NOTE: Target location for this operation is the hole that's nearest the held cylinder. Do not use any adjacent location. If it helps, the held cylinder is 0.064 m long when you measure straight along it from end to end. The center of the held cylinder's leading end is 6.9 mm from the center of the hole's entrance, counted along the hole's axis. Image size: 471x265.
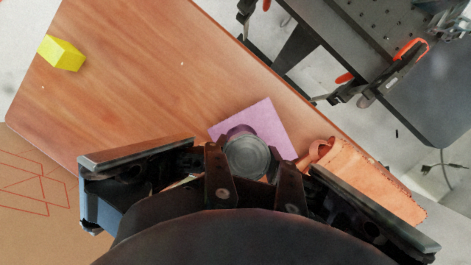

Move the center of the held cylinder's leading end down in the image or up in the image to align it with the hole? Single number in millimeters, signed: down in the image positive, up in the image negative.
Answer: -7.5
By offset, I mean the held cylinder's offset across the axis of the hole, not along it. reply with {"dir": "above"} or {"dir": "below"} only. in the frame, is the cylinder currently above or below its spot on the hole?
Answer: {"dir": "below"}
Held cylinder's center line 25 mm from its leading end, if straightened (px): (243, 153)
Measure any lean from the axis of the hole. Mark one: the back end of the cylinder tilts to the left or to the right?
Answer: right
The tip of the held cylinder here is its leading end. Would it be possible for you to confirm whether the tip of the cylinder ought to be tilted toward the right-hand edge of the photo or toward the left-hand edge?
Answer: It ought to be tilted toward the right-hand edge.
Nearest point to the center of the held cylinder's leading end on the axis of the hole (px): (241, 141)
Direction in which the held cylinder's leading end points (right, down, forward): [0.02, -0.06, 1.00]
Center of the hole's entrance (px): (241, 140)
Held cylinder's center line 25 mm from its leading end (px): (244, 150)
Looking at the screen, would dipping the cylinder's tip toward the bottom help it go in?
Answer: No
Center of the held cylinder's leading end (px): (243, 147)
